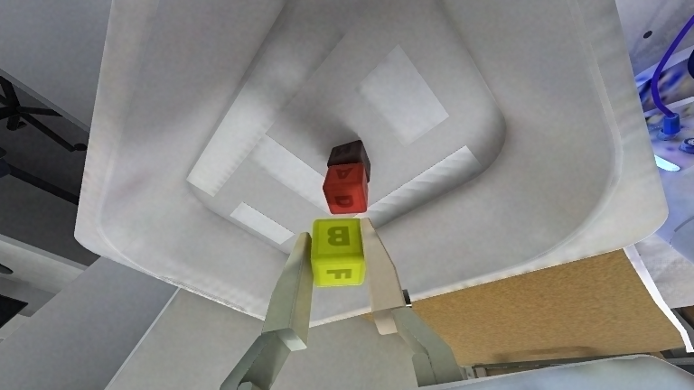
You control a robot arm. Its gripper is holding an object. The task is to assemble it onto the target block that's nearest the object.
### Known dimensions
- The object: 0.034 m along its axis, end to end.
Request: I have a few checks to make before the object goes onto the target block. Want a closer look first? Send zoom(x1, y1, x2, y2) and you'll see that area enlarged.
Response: zoom(270, 180, 420, 330)
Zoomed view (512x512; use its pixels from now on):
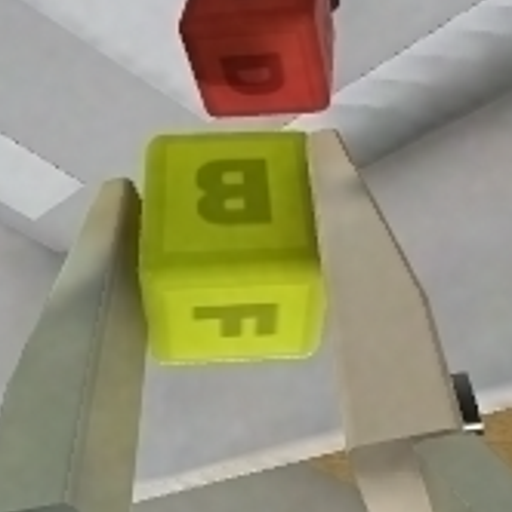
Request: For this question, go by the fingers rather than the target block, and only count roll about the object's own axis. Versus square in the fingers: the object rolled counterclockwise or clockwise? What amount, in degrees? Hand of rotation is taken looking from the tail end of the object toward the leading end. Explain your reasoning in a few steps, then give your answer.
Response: Across its leading end, its midline runs from [153, 180] to [304, 175]
Square in the fingers, that would run from [158, 194] to [302, 161]
So it's rolled about 17° clockwise
So: 17° clockwise
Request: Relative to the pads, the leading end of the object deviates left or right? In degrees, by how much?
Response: 1° right
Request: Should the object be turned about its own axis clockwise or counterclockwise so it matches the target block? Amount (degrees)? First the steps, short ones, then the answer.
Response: Across its leading end, its midline runs from [153, 180] to [304, 175]
Matched to the target block, that would run from [156, 191] to [303, 164]
So it's rolled about 13° clockwise
So: 13° counterclockwise
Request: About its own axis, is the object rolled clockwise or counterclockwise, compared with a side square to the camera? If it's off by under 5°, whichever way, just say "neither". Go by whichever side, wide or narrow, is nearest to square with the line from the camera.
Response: neither
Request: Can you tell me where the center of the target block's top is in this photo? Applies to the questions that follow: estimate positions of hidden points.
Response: [255, 74]
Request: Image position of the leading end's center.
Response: [229, 178]
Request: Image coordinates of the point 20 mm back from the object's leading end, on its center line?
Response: [233, 256]
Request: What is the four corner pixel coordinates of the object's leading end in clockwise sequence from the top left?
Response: [148, 129], [309, 124], [299, 219], [158, 225]
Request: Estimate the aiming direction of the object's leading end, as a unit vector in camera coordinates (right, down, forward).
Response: [-0.07, -0.66, 0.75]
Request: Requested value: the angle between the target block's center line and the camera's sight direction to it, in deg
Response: 44
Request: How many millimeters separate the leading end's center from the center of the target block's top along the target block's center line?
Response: 33.3 mm
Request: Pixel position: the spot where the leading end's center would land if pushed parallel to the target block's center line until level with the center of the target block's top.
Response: [248, 75]
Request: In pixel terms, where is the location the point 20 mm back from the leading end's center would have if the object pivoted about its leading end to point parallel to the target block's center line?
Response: [215, 256]
